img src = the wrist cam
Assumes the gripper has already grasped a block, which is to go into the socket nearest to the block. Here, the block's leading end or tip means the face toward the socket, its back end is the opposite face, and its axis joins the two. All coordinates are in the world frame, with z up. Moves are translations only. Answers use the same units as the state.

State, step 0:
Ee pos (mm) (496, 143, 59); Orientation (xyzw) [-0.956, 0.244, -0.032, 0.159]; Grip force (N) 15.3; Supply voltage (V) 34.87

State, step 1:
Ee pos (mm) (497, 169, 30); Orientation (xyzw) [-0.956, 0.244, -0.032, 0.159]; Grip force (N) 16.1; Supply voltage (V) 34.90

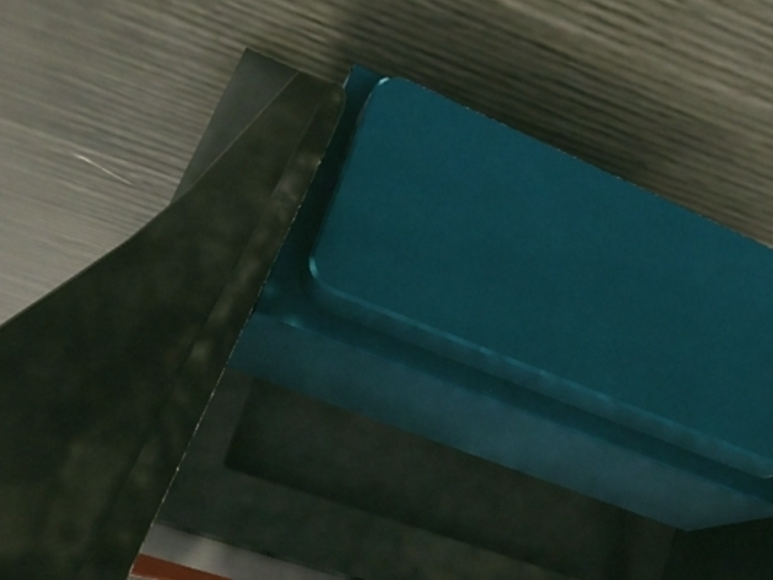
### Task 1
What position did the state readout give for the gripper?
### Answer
(497, 169, 30)
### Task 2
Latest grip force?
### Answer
16.1 N
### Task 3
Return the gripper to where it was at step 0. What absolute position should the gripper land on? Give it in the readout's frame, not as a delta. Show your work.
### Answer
Now at (497, 169, 30)
Move by (-1, -26, 29)
x: 497 - 1 = 496
y: 169 - 26 = 143
z: 30 + 29 = 59
So: (496, 143, 59)
